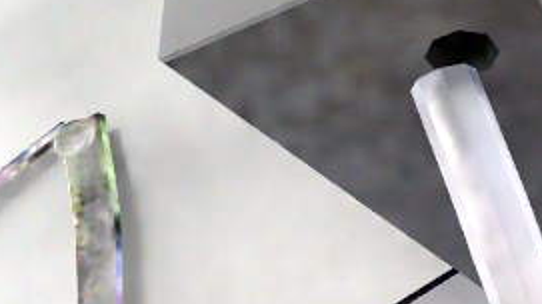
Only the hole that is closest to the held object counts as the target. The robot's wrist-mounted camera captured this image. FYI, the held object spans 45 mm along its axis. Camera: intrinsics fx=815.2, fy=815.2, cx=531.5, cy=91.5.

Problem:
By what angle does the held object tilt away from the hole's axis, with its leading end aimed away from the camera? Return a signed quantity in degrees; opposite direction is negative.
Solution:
-17
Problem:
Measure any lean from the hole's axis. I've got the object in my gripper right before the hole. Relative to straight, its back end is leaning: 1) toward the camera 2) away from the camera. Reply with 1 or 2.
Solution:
2
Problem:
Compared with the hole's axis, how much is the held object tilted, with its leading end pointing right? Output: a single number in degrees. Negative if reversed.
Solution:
-11
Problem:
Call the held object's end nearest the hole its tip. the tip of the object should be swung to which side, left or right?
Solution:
right
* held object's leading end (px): [443, 79]
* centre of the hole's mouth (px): [462, 54]
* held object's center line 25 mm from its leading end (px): [513, 271]
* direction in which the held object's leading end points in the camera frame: [-0.35, -0.89, 0.28]
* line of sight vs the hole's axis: 52°
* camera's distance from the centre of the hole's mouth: 10.4 cm
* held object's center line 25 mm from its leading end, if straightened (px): [471, 265]
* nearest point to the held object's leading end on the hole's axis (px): [465, 75]
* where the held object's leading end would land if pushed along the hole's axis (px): [440, 58]
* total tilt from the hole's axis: 20°
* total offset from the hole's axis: 3 mm
